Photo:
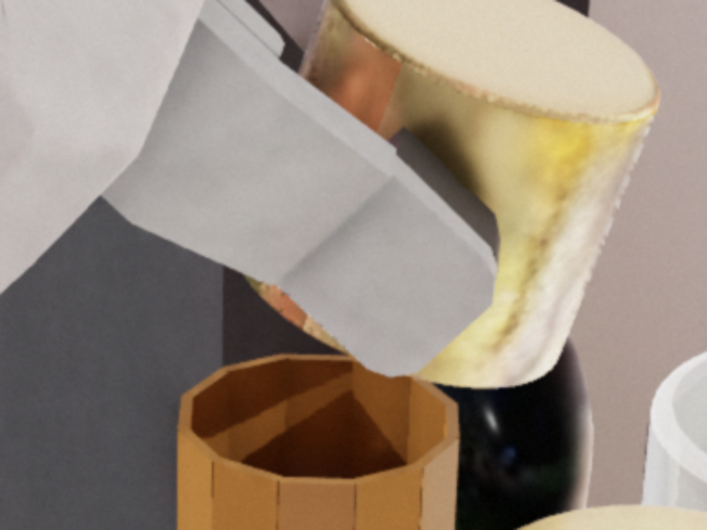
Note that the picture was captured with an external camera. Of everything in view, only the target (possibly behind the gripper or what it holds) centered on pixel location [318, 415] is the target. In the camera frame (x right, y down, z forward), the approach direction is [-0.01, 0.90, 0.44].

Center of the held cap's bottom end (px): [397, 296]
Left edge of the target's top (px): [175, 410]
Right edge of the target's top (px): [463, 420]
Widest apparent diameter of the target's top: 283 px
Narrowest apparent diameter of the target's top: 128 px
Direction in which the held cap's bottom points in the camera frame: [-0.29, 0.84, 0.45]
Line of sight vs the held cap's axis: 66°
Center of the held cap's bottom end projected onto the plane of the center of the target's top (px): [392, 420]
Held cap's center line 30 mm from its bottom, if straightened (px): [407, 54]

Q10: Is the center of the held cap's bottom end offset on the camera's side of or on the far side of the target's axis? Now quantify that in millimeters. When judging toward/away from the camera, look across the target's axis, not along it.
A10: Camera's side, 0.7 mm

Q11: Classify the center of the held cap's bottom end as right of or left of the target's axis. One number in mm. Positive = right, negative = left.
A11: 8.8

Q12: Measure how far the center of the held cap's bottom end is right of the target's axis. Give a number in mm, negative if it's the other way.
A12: 8.8

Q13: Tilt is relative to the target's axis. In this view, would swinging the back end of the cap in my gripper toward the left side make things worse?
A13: No
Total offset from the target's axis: 8.9 mm
